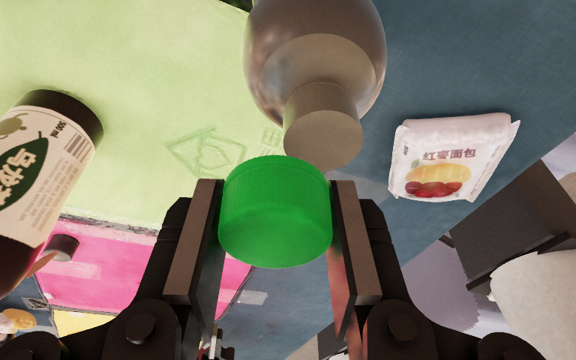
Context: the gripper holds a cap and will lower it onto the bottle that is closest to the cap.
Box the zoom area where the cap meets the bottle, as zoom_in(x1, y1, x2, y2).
zoom_in(120, 0, 450, 330)
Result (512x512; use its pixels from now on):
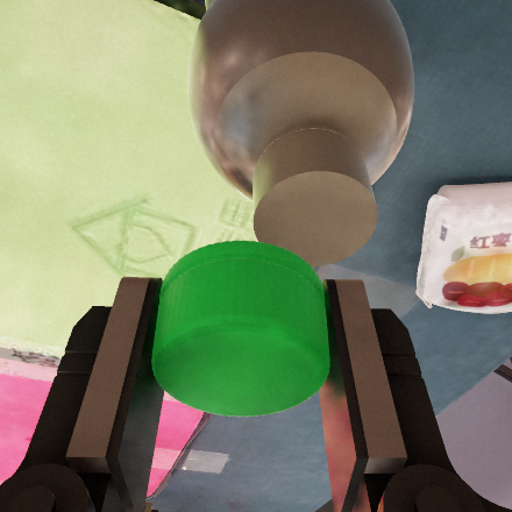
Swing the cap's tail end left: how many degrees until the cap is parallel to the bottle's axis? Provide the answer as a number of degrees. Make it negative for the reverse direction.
-0.3
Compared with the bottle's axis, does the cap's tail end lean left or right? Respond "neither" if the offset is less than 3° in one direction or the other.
neither
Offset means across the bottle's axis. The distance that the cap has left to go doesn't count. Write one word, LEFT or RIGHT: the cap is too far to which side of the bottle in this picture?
LEFT
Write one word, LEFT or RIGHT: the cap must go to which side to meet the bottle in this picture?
RIGHT
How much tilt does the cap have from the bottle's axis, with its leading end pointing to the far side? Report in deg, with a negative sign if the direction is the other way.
-0.2
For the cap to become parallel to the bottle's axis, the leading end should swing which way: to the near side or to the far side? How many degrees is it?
far side, 0.2°
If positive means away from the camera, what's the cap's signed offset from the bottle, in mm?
+2.8 mm
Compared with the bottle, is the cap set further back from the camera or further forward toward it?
Further back
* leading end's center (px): (243, 297)
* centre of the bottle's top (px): (315, 223)
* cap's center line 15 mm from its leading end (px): (241, 364)
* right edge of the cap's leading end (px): (324, 293)
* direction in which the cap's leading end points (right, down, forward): [0.00, -0.73, 0.68]
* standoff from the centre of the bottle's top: 16.9 mm
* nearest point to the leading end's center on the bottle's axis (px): (322, 283)
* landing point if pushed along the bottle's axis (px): (244, 236)
